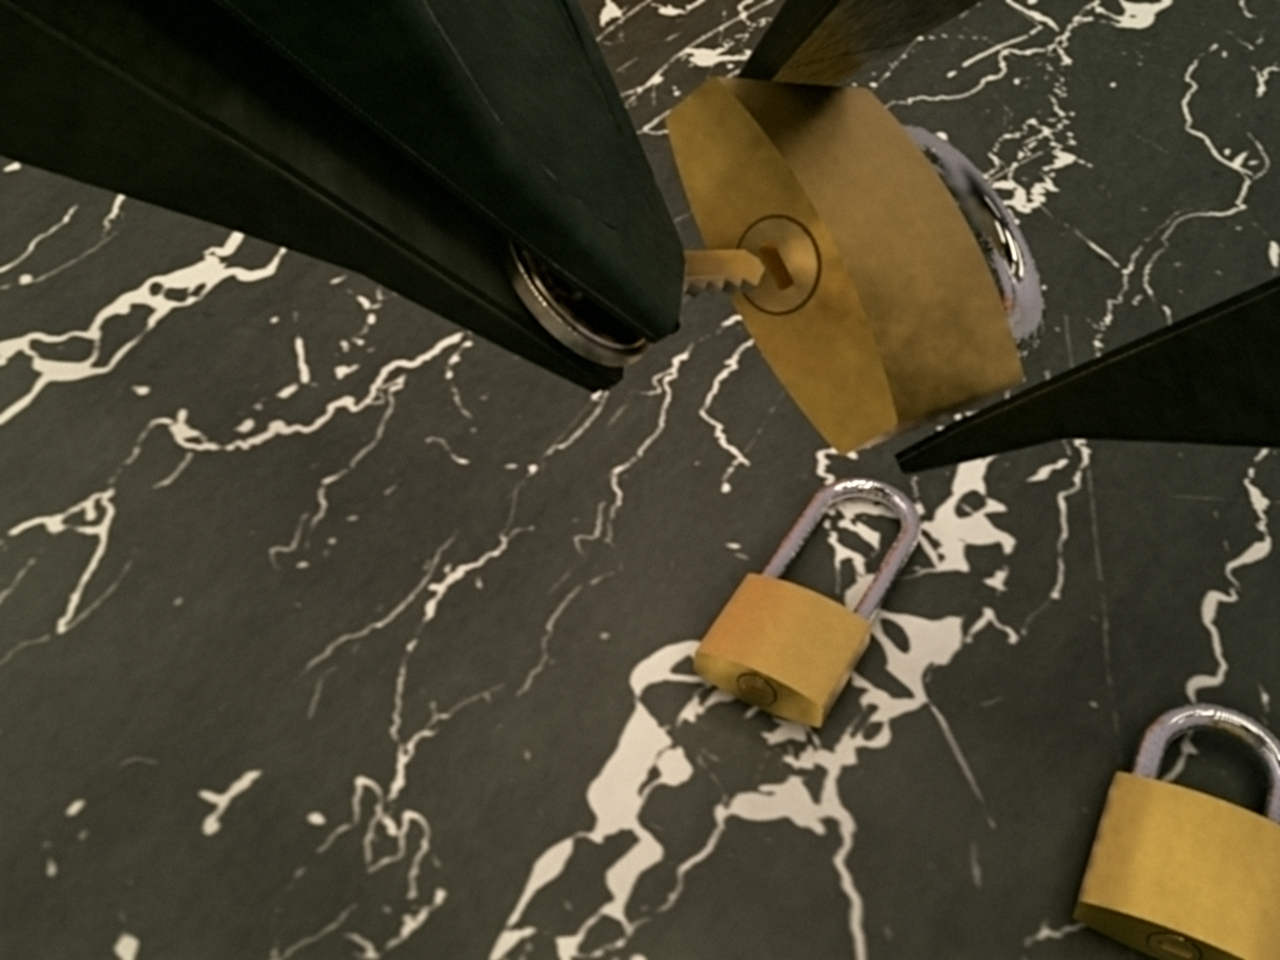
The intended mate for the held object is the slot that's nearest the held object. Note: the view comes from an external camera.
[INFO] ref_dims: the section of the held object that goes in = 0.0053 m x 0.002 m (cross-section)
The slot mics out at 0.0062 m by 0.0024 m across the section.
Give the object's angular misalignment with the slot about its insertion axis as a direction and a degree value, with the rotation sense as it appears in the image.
anticlockwise 8 deg
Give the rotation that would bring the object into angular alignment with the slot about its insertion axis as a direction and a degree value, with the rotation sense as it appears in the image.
clockwise 8 deg
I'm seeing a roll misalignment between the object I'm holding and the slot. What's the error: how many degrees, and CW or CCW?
8° CCW
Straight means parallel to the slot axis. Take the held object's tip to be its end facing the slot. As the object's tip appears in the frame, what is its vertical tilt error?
Tip tilted down
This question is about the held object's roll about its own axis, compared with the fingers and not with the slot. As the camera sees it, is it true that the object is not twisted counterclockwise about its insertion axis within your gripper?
No
